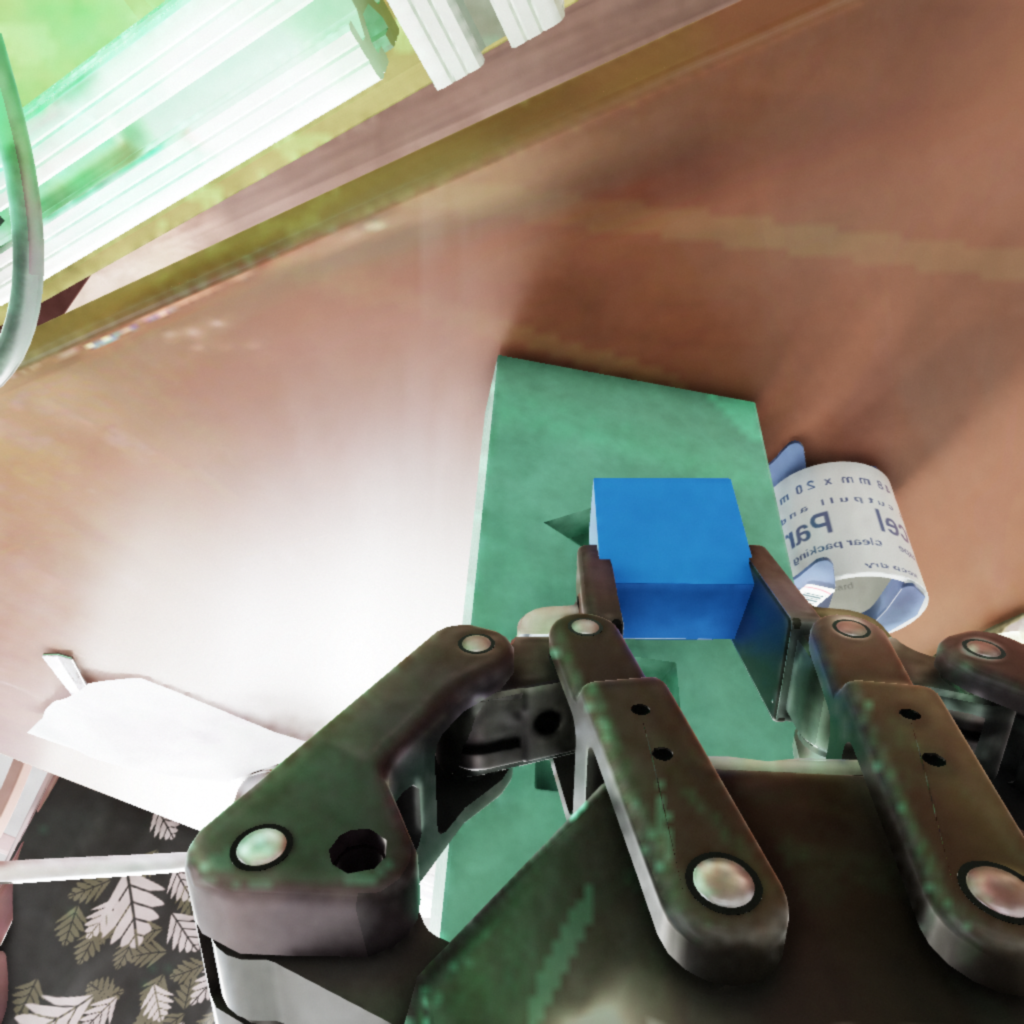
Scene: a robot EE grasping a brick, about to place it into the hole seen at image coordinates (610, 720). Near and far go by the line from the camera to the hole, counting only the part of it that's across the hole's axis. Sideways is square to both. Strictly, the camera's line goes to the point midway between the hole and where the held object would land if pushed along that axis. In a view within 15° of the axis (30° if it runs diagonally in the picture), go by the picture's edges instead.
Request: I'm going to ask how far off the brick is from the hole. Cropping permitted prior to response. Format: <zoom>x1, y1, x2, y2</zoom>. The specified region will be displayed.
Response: <zoom>410, 380, 950, 920</zoom>
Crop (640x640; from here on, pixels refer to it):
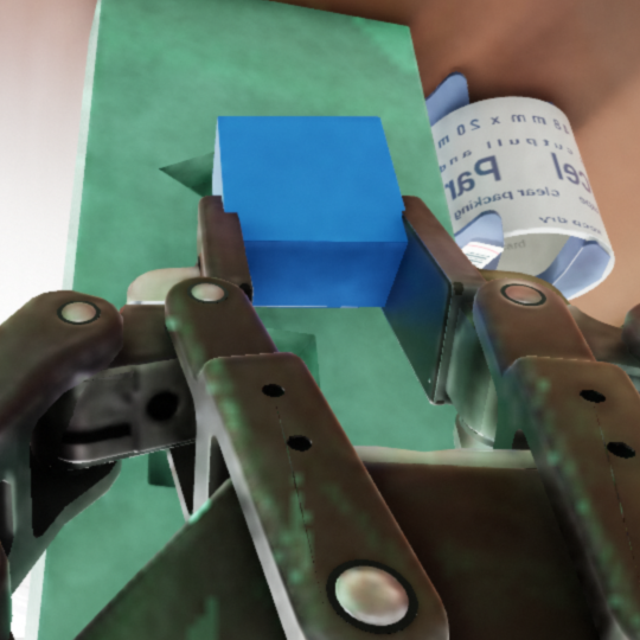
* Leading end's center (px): (293, 255)
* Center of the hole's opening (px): (237, 404)
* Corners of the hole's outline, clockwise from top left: (153, 312), (315, 334), (331, 506), (147, 484)
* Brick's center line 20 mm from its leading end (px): (305, 188)
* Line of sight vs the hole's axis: 28°
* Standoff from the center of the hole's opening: 22.6 mm
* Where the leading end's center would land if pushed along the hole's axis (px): (258, 306)
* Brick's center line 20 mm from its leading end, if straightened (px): (329, 199)
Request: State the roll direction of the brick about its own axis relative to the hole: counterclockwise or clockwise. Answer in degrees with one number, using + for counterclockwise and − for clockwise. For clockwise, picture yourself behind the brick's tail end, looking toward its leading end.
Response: 1
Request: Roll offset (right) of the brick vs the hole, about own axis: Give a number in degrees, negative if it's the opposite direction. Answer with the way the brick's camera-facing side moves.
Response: 1
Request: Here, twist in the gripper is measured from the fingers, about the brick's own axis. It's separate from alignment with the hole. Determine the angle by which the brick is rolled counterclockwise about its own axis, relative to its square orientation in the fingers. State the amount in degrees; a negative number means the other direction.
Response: 0
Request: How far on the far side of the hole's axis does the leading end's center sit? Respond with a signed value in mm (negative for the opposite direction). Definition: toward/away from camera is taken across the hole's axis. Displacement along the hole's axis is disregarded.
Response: 22.7
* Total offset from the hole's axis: 24.1 mm
